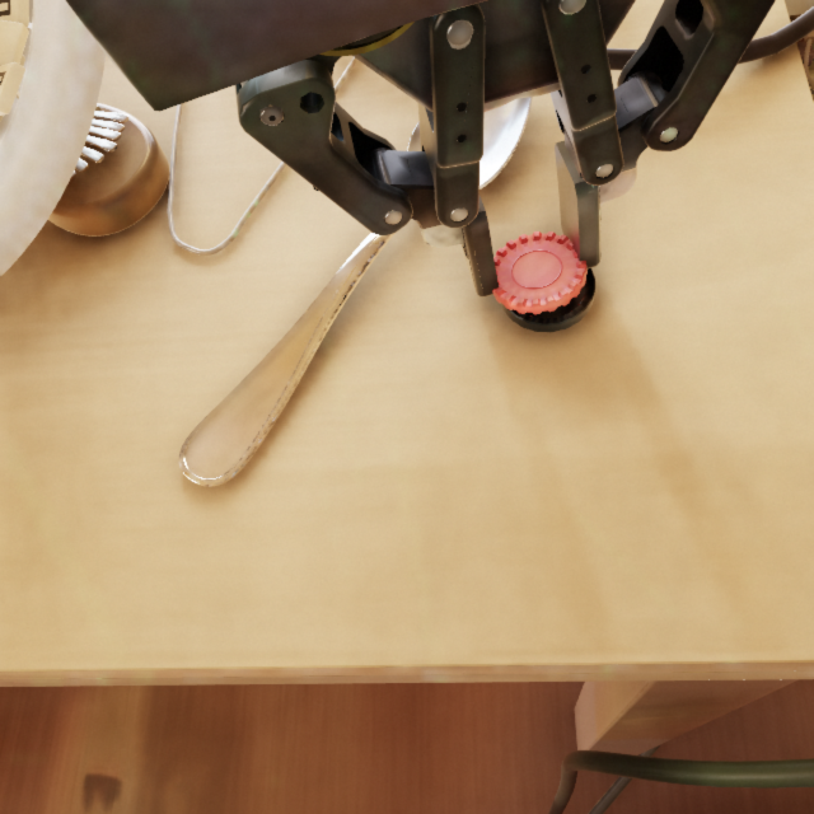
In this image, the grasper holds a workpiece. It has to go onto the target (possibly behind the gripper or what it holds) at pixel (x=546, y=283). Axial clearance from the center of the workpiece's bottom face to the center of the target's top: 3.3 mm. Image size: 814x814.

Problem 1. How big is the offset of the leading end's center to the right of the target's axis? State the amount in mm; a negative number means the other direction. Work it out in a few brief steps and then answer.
Leading end at [537, 277], target at [546, 283]
Gap along the axis ≈ 3.3 mm
Pushed straight on, it lands at [537, 283]
Its miss has a component of 8.9 px to the left
Scale that way ≈ 3.04 px/mm
Offset = 8.9 / 3.04 = 2.9 mm
Answer: -2.9
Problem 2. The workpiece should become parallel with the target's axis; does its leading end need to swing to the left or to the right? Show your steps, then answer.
Leading end at [537, 277]
10 mm back along its center line: [534, 256]
If it were straight, that would be at [537, 259]
The difference has a component of 3.4 px to the left
At about 3.17 px/mm, that's 3.4 / 3.17 = 1.1 mm
Its top leans asin(1.1 / 10) = 6° that way, so its leading end points to the right
Answer: left
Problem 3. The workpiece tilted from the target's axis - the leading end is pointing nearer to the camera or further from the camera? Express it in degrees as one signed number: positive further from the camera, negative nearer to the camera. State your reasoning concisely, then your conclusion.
If it were straight, the workpiece would be seen about 35° from end-on
It's seen about 42° from end-on
Its top leans 42 - 35 = 7° further from the camera, so its leading end points nearer to the camera
Answer: -7
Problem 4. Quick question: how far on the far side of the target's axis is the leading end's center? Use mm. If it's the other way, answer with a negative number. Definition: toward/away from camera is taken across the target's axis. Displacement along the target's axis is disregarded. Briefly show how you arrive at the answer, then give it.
Leading end at [537, 277], target at [546, 283]
Gap along the axis ≈ 3.3 mm
Pushed straight on, it lands at [537, 283]
Its miss has a component of 0.5 px further from the camera
Scale that way ≈ 2.51 px/mm
Offset = 0.5 / 2.51 = 0.2 mm
Answer: 0.2
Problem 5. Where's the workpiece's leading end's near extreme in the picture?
[536, 315]
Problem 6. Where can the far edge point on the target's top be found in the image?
[547, 244]
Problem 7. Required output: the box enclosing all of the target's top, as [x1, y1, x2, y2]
[498, 244, 595, 323]
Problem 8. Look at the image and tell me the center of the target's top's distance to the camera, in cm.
27.7 cm
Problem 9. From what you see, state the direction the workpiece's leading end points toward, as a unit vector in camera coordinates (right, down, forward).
[0.24, 0.53, 0.81]
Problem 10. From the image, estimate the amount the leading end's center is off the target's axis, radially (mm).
2.9 mm
